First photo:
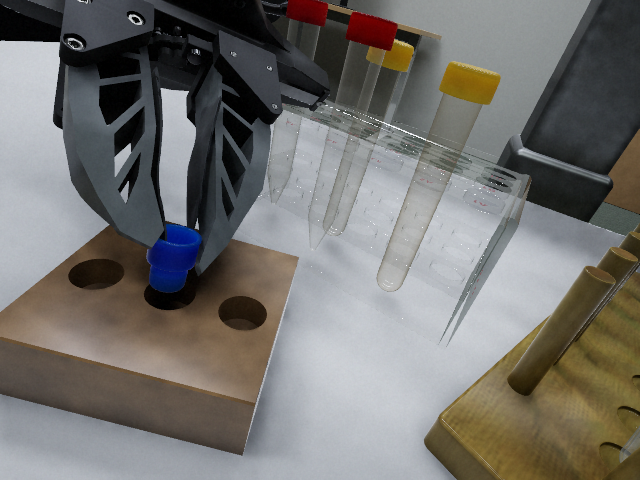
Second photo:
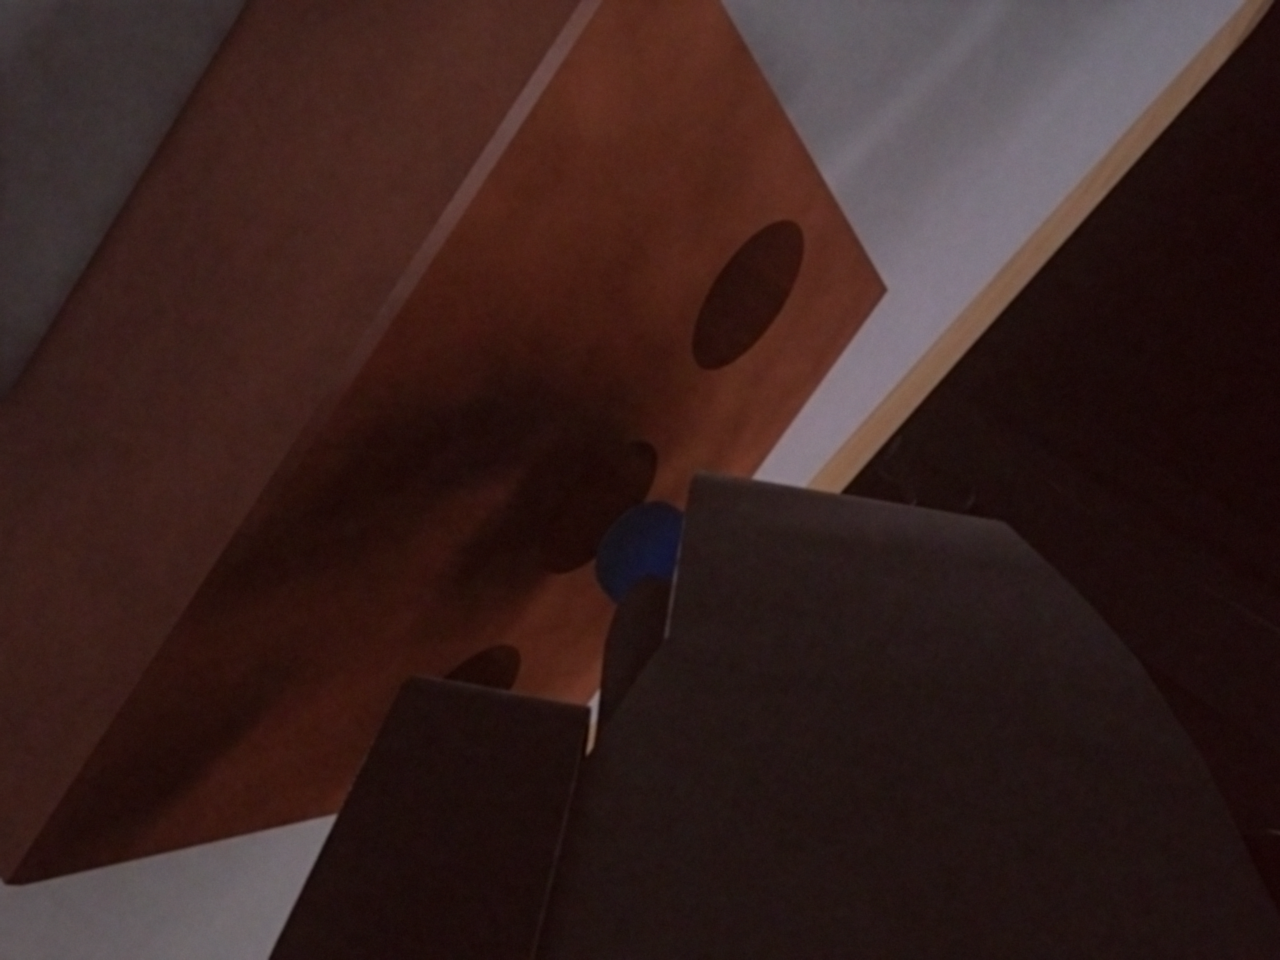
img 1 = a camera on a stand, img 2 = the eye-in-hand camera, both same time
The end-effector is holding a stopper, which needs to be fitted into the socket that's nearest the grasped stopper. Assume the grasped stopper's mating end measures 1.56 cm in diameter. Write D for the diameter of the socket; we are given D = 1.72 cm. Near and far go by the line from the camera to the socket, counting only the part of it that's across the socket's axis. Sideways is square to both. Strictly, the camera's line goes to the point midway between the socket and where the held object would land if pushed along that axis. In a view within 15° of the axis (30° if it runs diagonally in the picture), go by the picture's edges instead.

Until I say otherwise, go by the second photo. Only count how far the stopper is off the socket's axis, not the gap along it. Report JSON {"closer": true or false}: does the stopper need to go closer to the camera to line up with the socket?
{"closer": true}

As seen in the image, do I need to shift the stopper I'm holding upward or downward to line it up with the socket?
upward

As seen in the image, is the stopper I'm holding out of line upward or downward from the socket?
downward

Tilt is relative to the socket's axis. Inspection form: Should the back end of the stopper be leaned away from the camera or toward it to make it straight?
The back end should be leaned 11° away from the camera.

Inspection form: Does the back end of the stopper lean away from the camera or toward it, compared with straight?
The back end leans 11° toward the camera.

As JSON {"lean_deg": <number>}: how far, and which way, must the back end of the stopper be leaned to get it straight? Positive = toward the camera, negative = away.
{"lean_deg": -11}
